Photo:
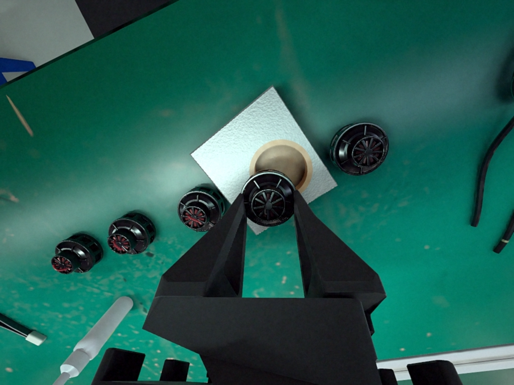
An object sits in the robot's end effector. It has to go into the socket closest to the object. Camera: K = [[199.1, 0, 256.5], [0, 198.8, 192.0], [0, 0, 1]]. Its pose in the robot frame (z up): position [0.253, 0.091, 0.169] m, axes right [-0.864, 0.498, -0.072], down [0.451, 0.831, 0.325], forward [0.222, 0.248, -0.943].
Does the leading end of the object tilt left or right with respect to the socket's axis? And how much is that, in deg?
0°

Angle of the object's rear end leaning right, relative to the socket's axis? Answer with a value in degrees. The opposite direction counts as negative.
0

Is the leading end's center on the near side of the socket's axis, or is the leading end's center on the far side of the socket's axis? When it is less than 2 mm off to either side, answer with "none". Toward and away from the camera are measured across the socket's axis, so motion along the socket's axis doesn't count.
Far side

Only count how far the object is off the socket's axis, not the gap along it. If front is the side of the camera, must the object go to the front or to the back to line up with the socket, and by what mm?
To the front, 15 mm.

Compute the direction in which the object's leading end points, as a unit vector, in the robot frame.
[0.04, 0.06, -1.00]

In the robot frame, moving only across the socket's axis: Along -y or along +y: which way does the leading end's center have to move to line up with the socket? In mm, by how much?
-y, 10 mm

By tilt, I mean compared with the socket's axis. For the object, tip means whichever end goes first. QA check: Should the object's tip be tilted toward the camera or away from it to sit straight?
The tip should be tilted 4° toward the camera.

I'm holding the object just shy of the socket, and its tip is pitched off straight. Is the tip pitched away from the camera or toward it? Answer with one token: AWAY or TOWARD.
AWAY

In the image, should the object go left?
No

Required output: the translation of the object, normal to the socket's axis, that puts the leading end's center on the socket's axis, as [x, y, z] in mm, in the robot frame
[-15.1, -9.8, 0.0]

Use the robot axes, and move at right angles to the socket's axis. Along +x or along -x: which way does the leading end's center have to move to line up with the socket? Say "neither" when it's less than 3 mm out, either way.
-x

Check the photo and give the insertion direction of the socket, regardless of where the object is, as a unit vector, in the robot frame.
[0.00, 0.00, -1.00]

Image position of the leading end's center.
(268, 194)

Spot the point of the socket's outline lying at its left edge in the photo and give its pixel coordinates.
(254, 173)

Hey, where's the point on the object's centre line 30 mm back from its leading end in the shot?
(268, 208)

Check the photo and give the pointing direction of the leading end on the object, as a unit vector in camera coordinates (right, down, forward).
[0.07, -0.25, 0.96]

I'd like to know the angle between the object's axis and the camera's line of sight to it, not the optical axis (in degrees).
15°

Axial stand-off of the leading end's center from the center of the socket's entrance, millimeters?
Can't tell exactly when looking along the axis: roughly 0 to 10 mm. A side view would help.

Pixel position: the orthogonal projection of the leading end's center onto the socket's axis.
(280, 173)

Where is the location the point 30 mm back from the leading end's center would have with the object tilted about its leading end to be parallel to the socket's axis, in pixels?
(268, 211)

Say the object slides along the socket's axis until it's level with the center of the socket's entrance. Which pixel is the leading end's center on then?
(269, 192)

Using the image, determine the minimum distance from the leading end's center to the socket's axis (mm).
18 mm
